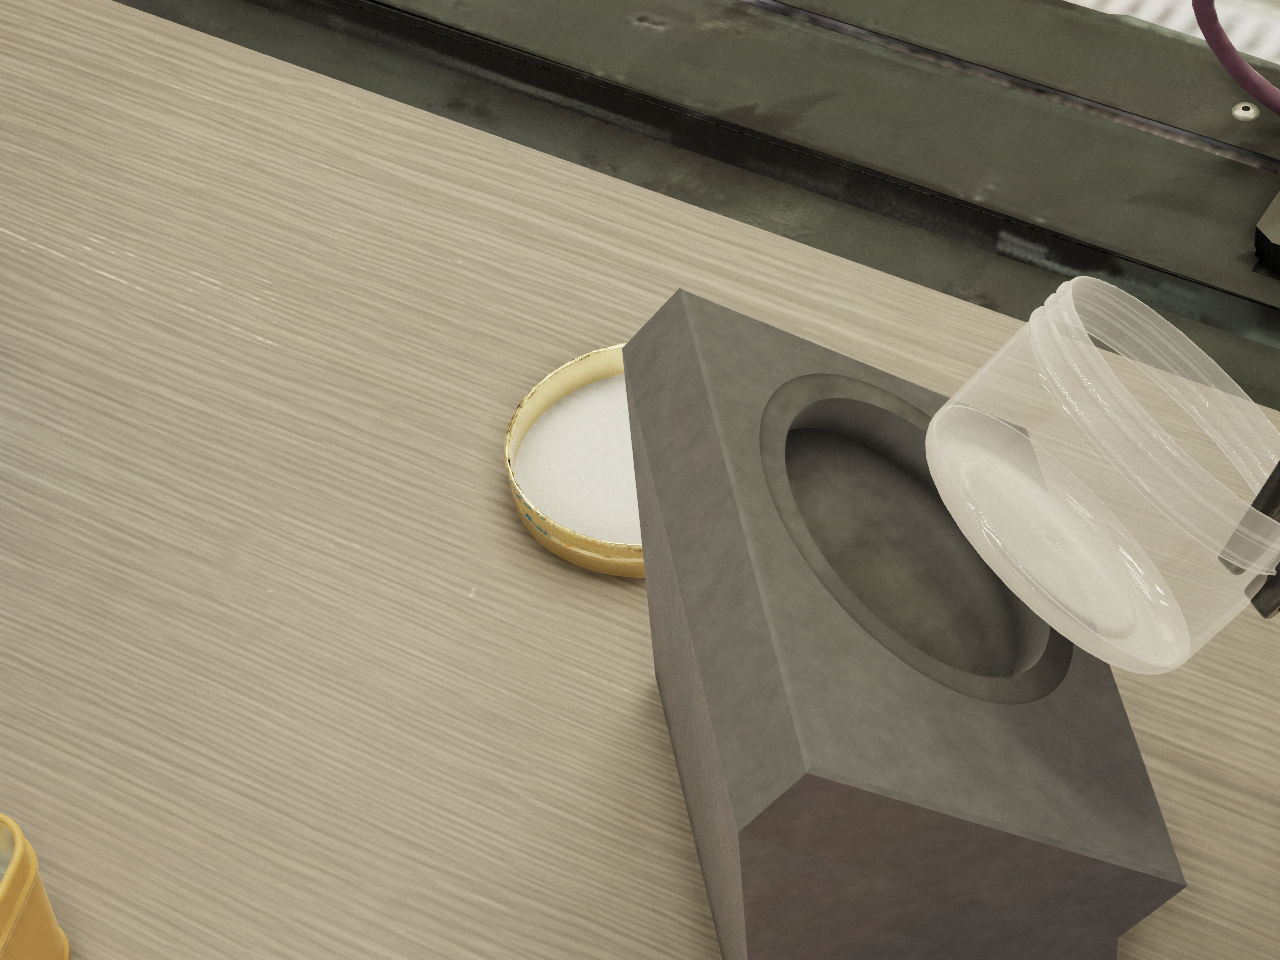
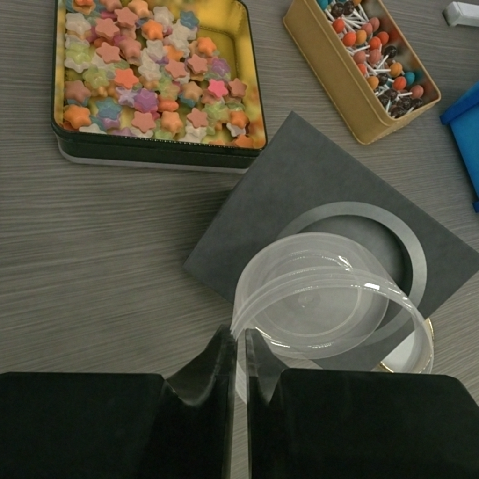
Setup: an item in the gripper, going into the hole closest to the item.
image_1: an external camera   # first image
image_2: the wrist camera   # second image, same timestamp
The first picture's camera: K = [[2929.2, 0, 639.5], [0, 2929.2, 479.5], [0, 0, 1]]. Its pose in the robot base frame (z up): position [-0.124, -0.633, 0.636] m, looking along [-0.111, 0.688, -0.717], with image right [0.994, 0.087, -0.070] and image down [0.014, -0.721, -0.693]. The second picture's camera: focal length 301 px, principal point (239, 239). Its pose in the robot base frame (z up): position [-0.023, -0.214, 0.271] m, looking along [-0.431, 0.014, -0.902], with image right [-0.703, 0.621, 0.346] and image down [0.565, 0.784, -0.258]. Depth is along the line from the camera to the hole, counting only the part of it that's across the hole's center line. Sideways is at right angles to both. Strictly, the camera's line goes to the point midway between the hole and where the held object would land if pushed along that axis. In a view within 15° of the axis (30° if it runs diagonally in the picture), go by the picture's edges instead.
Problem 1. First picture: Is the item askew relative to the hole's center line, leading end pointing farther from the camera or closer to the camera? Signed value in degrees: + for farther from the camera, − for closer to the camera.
-10

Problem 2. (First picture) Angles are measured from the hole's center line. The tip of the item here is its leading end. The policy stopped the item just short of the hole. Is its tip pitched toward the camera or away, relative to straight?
Its tip is pitched toward the camera.

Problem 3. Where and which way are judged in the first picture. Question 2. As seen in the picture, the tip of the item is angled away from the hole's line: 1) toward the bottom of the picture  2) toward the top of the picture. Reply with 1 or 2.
1

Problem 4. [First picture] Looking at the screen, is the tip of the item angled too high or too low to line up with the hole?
Too low
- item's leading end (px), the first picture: (1041, 553)
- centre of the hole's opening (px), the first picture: (920, 534)
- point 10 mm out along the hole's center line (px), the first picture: (947, 509)
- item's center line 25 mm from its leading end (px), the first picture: (1116, 482)
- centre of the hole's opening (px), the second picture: (342, 280)
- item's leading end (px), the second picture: (308, 294)
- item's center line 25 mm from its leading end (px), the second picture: (316, 324)
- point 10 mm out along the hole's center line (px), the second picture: (345, 286)
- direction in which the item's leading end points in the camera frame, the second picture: [0.06, -0.42, 0.91]
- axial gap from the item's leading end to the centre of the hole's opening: 2.2 cm
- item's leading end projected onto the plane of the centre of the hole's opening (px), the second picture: (305, 280)
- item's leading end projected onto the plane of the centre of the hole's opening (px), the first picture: (980, 606)

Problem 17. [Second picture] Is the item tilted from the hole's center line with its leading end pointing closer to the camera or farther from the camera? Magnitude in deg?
11 deg closer

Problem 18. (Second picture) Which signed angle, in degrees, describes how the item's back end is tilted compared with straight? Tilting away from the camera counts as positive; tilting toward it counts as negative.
+11°
